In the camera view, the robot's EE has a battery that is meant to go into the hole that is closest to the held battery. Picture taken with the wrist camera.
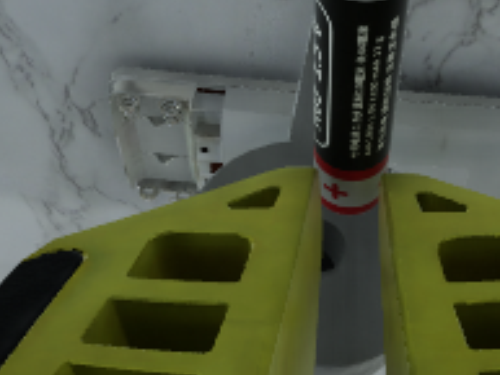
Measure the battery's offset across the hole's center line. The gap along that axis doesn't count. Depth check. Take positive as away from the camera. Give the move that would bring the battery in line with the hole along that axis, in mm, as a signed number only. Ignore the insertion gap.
+5.8
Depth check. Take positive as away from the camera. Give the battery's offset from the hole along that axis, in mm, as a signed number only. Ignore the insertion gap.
-5.8
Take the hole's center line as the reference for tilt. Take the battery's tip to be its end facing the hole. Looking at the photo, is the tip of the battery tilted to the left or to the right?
To the right.
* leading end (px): (348, 190)
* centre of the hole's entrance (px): (315, 244)
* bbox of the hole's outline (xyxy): [285, 218, 346, 271]
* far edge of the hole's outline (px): (325, 220)
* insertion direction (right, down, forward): [-0.20, 0.70, 0.69]
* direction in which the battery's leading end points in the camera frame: [-0.03, 0.72, 0.70]
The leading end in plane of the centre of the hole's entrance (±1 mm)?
no
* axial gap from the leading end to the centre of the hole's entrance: 28.4 mm
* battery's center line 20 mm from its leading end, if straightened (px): (382, 106)
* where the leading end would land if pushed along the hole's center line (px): (314, 274)
